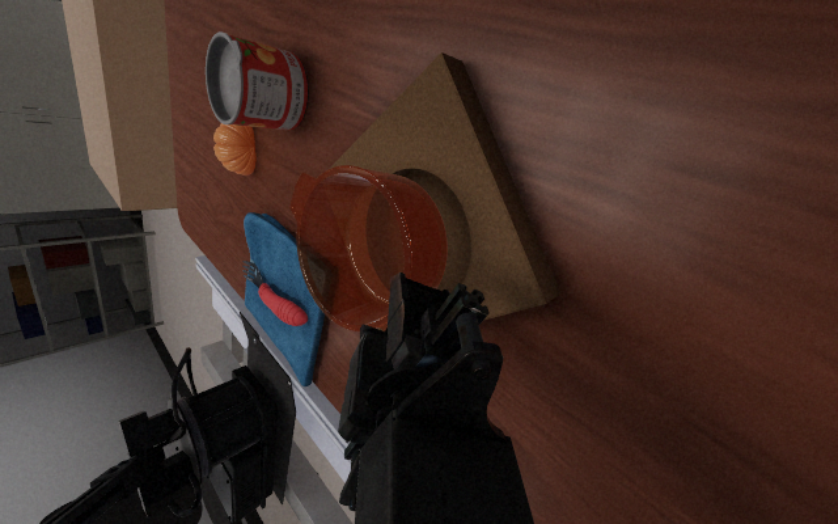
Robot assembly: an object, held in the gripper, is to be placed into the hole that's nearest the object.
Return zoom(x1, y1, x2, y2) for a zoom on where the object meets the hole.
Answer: zoom(280, 120, 540, 380)
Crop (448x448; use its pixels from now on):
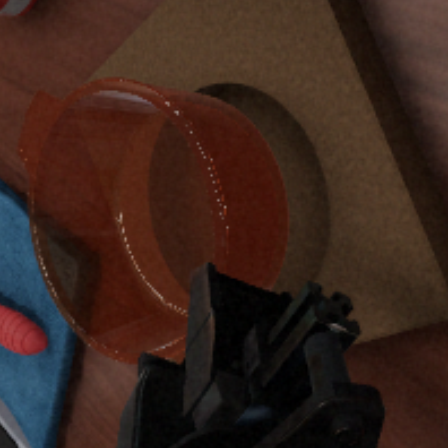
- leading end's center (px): (194, 213)
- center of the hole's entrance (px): (227, 207)
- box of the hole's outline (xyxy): [148, 82, 329, 324]
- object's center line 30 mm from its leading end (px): (131, 222)
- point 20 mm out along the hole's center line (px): (187, 215)
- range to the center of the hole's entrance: 21.7 cm
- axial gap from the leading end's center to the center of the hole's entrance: 11 mm
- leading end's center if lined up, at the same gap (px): (205, 212)
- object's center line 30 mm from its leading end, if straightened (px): (127, 226)
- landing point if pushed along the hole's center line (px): (217, 208)
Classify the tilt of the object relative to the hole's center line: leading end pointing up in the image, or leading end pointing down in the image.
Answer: down
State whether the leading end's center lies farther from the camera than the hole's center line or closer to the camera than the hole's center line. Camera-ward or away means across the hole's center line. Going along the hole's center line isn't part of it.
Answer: farther
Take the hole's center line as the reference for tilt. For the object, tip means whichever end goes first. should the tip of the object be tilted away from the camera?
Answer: no
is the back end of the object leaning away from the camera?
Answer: no
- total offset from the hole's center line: 5 mm
